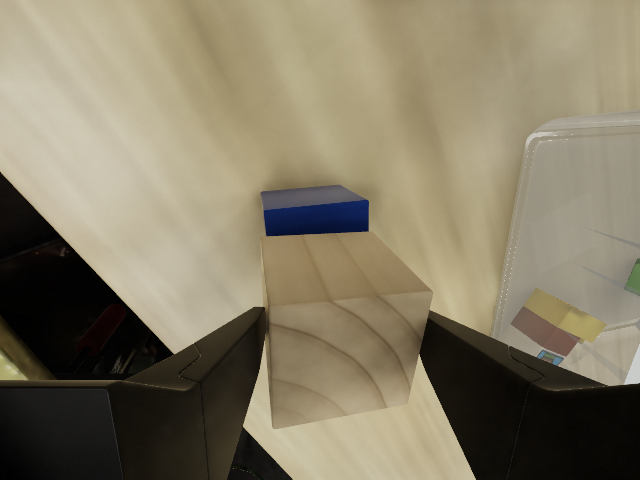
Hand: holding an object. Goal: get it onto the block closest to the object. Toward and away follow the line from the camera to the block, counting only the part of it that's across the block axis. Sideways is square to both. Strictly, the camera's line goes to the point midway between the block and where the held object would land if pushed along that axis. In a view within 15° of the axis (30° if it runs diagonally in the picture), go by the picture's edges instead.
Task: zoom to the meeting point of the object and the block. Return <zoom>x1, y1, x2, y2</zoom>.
<zoom>170, 130, 430, 390</zoom>
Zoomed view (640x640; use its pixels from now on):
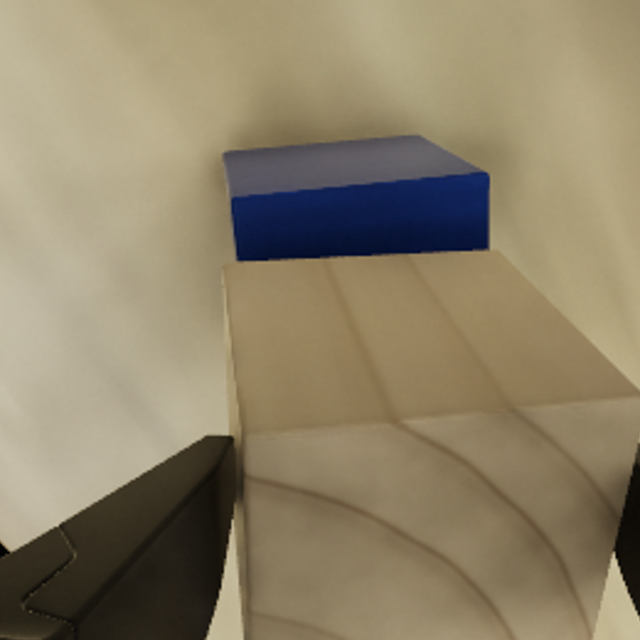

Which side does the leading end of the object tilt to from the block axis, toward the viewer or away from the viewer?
Toward

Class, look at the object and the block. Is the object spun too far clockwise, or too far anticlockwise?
clockwise

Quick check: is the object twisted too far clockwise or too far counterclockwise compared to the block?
clockwise

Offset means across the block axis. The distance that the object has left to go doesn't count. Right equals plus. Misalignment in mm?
-7.9 mm

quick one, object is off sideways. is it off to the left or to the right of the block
to the left

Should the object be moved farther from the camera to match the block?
No

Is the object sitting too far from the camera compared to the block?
Yes

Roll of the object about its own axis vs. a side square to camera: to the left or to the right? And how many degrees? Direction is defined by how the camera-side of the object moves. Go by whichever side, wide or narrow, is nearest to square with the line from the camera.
Right, 20.8°
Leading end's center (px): (361, 376)
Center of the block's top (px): (371, 308)
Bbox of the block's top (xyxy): [228, 171, 492, 438]
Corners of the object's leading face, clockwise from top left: (221, 260), (500, 247), (473, 467), (231, 496)
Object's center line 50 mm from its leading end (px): (441, 574)
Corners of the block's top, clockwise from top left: (228, 197), (492, 171), (490, 400), (257, 438)
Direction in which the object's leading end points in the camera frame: [-0.22, -0.40, 0.89]
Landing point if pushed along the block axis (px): (351, 353)
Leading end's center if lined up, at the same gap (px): (383, 328)
